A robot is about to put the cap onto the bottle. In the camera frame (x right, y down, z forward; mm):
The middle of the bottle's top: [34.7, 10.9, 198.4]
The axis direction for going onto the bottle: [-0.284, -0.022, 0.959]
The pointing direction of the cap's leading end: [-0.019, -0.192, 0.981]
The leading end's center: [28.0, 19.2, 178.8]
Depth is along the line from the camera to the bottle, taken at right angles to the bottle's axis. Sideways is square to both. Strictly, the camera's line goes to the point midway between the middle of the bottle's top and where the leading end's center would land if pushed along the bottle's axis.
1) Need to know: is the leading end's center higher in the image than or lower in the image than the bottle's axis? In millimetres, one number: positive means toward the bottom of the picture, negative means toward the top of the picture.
10.4
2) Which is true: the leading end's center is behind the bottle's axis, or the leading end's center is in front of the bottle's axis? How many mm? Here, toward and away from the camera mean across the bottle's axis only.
in front, 9.9 mm
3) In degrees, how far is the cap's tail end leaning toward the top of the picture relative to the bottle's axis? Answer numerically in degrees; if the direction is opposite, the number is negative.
-13
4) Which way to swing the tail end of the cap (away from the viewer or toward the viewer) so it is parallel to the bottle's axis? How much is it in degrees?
away, 13°
